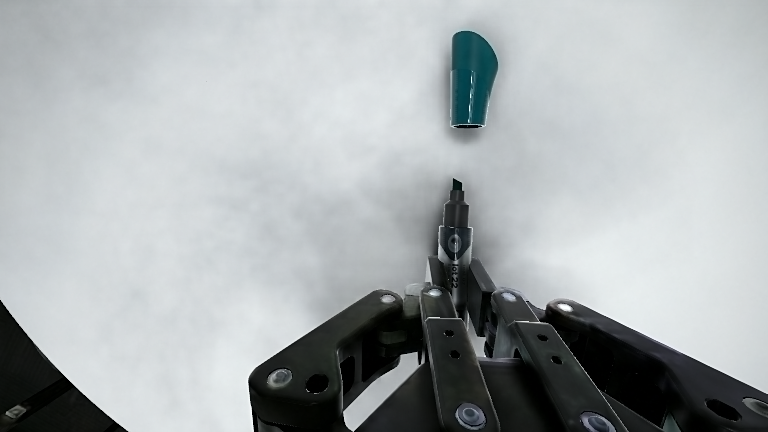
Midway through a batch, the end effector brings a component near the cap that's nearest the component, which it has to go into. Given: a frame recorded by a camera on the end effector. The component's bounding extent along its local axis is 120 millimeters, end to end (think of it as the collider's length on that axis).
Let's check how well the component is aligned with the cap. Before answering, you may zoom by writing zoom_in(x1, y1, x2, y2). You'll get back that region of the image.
zoom_in(370, 110, 540, 280)
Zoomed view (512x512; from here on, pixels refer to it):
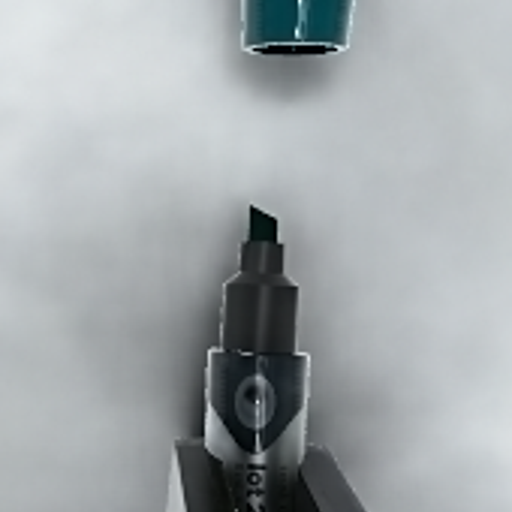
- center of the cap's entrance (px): (294,49)
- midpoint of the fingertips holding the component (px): (244,493)
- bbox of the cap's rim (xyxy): [251, 44, 338, 54]
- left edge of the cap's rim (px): (250,49)
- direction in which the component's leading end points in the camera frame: [0.04, -1.00, -0.02]
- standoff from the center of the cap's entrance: 25.1 mm
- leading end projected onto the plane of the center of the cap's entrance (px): (268,51)

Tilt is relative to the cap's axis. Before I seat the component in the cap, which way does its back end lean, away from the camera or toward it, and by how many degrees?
Toward the camera, by 8 degrees.

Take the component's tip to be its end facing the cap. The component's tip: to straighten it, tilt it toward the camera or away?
Toward, by 8°.

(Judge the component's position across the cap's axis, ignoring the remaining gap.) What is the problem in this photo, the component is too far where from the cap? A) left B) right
A

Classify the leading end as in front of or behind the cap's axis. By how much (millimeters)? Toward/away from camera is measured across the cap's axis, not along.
Can't tell exactly from this view: somewhere between 10.0 mm in front and 6.0 mm behind. I'd look again from closer, or from another side.
